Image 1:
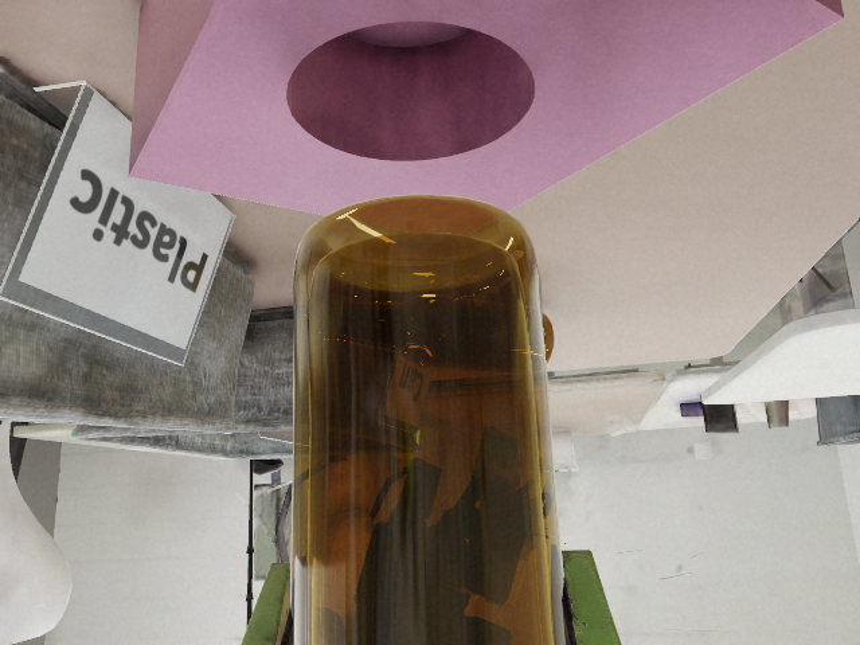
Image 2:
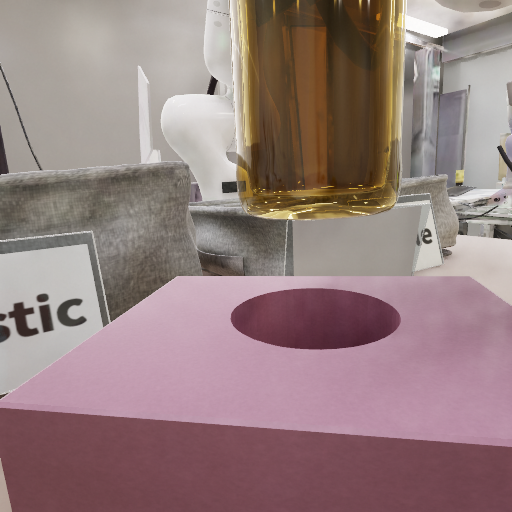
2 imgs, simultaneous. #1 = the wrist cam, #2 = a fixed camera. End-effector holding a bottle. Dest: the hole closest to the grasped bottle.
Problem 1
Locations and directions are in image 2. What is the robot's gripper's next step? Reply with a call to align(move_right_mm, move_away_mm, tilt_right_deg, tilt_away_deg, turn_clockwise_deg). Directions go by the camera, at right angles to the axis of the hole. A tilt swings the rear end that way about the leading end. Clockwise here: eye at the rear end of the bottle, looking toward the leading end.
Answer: align(-1.9, -1.7, 0, 0, 0)
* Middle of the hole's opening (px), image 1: (411, 102)
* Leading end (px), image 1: (415, 236)
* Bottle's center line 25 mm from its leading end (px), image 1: (419, 345)
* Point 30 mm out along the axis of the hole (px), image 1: (416, 219)
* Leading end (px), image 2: (316, 213)
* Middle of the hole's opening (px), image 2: (312, 312)
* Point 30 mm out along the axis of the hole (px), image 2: (311, 228)
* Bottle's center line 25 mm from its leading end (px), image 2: (316, 136)
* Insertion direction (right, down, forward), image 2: [0.05, 0.98, 0.21]
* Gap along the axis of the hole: 34.9 mm
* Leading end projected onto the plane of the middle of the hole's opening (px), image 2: (318, 310)
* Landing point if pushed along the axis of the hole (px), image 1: (409, 97)
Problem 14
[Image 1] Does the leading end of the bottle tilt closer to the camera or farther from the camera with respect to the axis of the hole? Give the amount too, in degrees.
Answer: 0°
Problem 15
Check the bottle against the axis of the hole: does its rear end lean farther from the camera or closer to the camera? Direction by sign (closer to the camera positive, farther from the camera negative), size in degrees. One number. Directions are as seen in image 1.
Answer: 0
